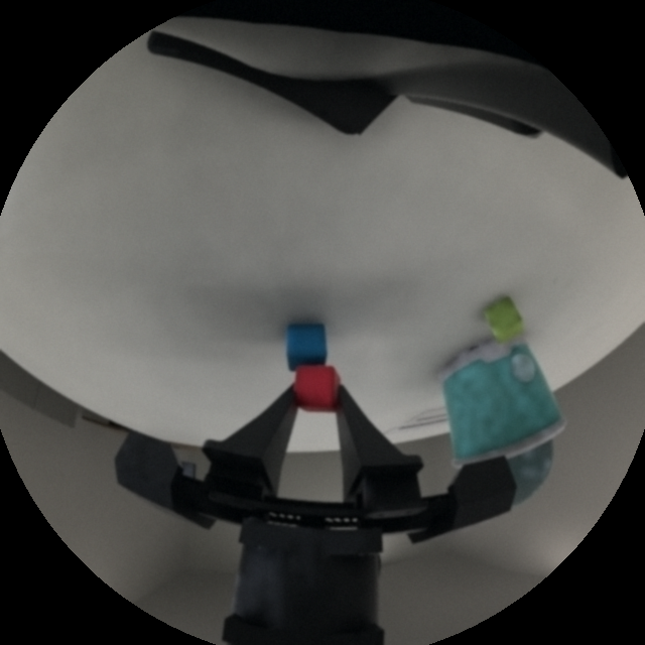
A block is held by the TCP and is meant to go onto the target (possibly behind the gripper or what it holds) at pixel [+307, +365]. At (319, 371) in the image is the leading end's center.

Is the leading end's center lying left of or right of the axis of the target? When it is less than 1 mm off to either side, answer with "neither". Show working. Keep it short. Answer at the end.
Leading end at (319, 371), target at (307, 365)
Gap along the axis ≈ 4.8 mm
Pushed straight on, it lands at (319, 364)
Its miss has a component of 12.4 px right
Scale that way ≈ 1.49 px/mm
Offset = 12.4 / 1.49 = 8.3 mm
=> Right
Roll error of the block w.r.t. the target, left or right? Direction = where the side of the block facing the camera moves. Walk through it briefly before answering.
Across its leading end, its midline runs from (302, 371) to (337, 370)
Matched to the target, that would run from (301, 369) to (338, 372)
So it's rolled about 18° left
=> Left
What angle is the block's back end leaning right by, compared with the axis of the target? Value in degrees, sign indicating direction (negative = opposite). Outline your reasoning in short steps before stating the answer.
Leading end at (319, 371)
20 mm back along its center line: (317, 400)
If it were straight, that would be at (321, 400)
The difference has a component of 4.0 px left
At about 1.58 px/mm, that's 4.0 / 1.58 = 2.5 mm
Its back end leans asin(2.5 / 20) = 7° that way, so its leading end points right
=> -7
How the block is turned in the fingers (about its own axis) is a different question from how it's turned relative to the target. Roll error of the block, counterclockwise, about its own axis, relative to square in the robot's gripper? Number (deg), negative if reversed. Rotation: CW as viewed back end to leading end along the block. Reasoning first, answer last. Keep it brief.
Across its leading end, its midline runs from (302, 371) to (337, 370)
Square in the fingers, that would run from (301, 369) to (338, 372)
So it's rolled about 15° counterclockwise
=> 15
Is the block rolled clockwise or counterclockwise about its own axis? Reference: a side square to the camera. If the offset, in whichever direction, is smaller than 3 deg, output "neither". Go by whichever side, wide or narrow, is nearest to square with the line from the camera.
Counterclockwise
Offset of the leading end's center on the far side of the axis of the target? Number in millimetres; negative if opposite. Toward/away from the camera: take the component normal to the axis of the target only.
0.3
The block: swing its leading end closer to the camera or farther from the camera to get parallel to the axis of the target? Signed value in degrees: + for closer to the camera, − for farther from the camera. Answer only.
-5
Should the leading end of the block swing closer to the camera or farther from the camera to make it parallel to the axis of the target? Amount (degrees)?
5 deg farther
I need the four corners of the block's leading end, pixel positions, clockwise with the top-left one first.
(295, 364), (333, 364), (341, 376), (308, 377)
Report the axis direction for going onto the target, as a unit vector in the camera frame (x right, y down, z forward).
[-0.06, -0.81, 0.58]
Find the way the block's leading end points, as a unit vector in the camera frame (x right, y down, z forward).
[0.07, -0.86, 0.50]
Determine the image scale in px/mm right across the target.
1.5
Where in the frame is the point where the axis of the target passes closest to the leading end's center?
(307, 371)
